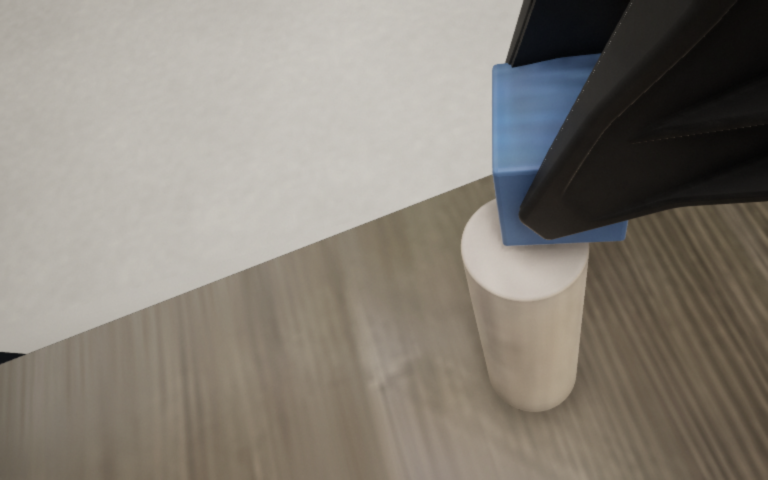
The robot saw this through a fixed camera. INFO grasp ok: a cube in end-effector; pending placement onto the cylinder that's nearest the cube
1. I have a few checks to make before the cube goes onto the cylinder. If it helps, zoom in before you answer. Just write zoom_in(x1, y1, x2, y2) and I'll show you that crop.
zoom_in(438, 0, 768, 330)
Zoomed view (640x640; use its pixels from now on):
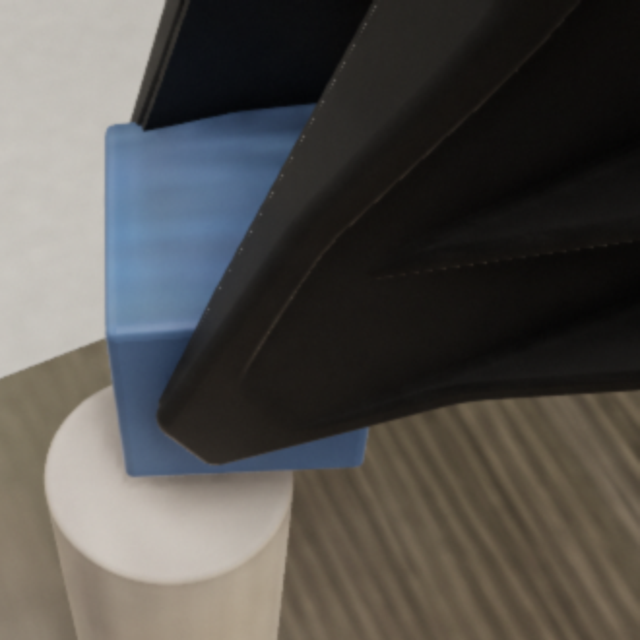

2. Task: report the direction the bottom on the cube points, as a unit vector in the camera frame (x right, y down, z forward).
[0.22, 0.50, 0.83]

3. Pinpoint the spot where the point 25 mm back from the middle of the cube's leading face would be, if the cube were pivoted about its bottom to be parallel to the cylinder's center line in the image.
[238, 239]

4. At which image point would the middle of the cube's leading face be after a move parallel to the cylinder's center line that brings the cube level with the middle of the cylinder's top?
[235, 382]

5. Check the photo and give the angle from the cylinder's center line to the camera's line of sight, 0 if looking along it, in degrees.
30°

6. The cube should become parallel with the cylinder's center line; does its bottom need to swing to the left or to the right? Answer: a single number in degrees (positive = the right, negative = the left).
-1

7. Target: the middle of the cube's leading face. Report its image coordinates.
[235, 370]

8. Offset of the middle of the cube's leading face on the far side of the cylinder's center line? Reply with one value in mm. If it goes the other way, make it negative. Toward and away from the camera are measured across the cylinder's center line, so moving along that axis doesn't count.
12.6

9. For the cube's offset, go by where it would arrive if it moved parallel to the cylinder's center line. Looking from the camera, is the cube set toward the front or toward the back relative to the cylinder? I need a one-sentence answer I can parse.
It is set toward the back.

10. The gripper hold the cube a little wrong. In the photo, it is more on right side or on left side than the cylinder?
Right side

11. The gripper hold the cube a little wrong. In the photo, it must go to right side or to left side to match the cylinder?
Left side

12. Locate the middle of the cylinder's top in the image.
[165, 471]

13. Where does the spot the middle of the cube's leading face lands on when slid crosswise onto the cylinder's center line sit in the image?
[164, 460]
